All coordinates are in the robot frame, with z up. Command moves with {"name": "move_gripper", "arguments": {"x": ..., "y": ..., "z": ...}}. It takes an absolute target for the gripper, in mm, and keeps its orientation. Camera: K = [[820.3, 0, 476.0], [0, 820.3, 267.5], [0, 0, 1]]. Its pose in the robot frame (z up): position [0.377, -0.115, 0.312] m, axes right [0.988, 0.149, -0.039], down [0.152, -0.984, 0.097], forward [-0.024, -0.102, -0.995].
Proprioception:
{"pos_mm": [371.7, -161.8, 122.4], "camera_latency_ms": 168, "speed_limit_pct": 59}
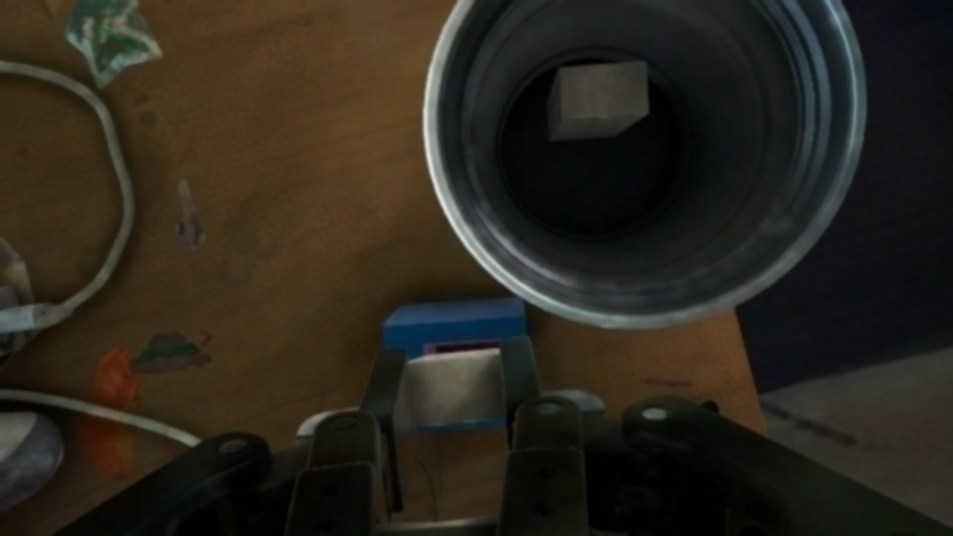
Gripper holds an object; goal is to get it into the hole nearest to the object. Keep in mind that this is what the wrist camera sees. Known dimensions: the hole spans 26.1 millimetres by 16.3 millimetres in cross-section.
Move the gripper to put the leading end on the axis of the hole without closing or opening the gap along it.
{"name": "move_gripper", "arguments": {"x": 371.6, "y": -161.7, "z": 122.4}}
